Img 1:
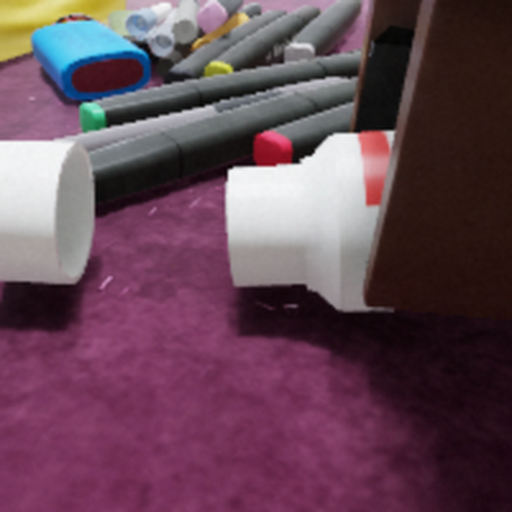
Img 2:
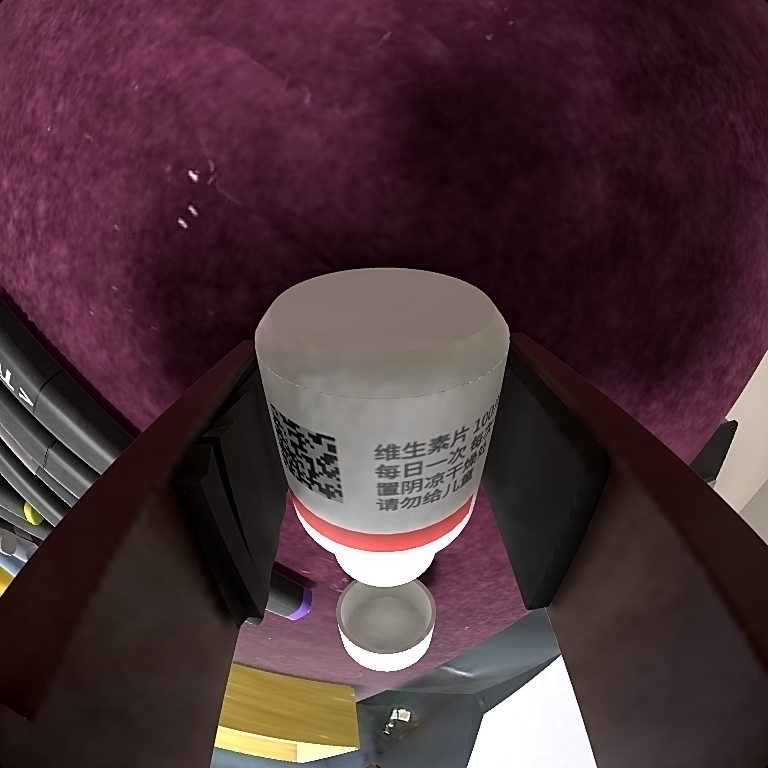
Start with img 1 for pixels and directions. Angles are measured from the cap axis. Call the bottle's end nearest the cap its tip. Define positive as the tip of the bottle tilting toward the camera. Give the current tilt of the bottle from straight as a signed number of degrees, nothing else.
-3
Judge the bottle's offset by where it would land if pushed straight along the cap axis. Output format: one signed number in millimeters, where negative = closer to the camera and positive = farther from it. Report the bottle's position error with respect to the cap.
0.7
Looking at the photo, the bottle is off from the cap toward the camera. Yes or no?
No
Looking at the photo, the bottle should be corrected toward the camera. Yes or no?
Yes
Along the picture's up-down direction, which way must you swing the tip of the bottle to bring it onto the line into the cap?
Upward
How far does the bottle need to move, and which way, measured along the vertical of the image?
1.5 mm toward the top
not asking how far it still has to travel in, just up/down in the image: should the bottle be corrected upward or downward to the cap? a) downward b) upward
b
